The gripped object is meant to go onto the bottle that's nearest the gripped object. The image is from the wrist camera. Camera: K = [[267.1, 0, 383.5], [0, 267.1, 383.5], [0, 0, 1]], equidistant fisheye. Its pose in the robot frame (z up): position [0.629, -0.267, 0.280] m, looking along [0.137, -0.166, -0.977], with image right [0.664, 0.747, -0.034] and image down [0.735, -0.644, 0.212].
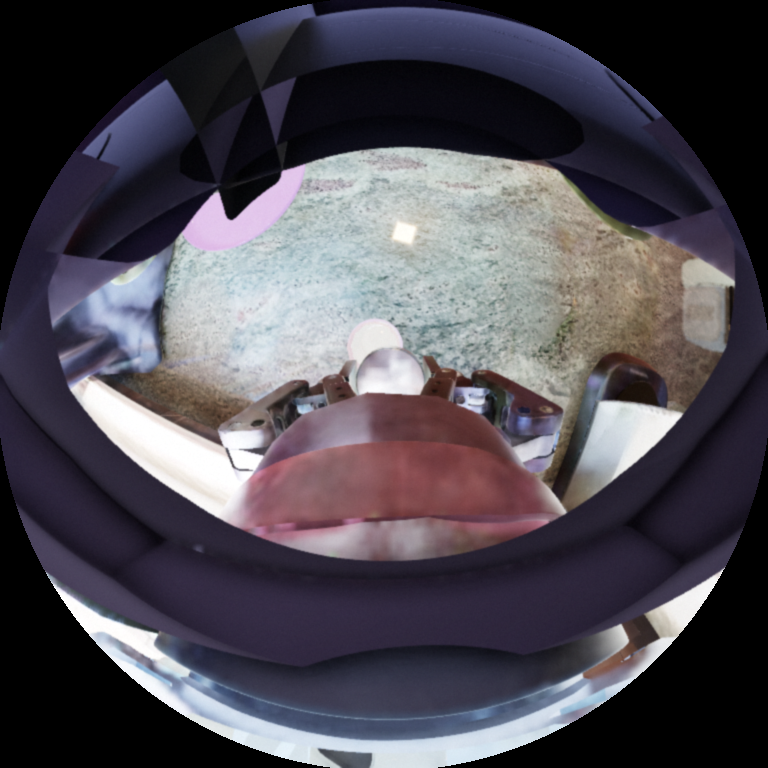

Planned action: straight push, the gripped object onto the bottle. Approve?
Not yet. Shift the gripped object 12.4 mm left and 19.6 mm up in the image. Then slide it straight on.
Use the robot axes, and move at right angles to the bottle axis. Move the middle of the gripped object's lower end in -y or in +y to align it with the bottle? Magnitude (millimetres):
+y, 3.7 mm
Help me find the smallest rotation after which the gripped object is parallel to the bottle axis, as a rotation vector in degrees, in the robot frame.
[0, 0, 0]
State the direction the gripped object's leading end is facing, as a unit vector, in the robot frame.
[0.00, 0.01, -1.00]
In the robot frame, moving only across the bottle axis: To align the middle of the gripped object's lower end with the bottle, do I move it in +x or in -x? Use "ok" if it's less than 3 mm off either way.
-x
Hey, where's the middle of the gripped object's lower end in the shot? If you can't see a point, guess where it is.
(390, 378)
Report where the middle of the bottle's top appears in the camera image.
(373, 348)
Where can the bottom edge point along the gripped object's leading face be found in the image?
(390, 409)
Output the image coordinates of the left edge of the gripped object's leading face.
(358, 378)
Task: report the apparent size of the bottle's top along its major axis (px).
53 px
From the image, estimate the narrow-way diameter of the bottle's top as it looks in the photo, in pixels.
52 px
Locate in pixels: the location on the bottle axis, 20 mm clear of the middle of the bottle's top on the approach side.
(371, 350)
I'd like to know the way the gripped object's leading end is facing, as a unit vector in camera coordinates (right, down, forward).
[0.04, -0.21, 0.98]
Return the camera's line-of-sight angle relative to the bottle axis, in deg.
6 deg
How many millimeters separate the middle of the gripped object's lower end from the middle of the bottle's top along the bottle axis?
Unclear from nearly end-on: roughly 0 to 18 mm. A side view would settle it.
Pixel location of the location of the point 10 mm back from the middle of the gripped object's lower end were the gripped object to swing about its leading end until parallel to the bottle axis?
(390, 381)
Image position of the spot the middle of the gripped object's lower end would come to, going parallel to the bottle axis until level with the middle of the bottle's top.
(390, 375)
